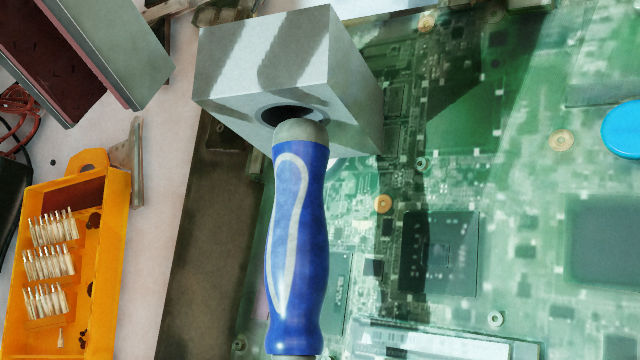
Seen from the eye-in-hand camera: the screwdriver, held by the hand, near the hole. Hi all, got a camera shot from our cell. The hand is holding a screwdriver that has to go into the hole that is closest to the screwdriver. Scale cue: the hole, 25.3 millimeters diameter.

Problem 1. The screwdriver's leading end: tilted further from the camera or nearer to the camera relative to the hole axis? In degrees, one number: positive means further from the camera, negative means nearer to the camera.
0.4

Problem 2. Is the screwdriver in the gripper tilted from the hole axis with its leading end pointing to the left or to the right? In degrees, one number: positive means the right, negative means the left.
-1.1

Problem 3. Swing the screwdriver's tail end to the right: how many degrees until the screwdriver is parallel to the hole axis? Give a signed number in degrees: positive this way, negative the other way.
-1.1

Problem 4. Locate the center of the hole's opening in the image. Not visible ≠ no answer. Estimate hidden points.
(292, 118)

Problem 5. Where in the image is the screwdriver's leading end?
(301, 122)

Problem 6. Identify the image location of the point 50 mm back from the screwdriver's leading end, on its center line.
(297, 245)

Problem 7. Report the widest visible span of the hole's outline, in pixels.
64 px

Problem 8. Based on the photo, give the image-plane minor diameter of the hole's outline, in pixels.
25 px

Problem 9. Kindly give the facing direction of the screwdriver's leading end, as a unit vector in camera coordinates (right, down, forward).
[0.02, -0.95, 0.30]

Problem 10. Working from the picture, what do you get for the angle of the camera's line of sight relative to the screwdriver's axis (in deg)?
66.7°

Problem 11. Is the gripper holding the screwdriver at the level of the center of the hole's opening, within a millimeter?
yes

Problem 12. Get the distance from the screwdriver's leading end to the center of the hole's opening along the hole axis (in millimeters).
1 mm

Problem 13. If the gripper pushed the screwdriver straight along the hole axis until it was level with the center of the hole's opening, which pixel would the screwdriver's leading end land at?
(301, 120)

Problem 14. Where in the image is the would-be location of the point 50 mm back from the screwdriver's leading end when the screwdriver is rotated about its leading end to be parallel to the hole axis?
(294, 246)
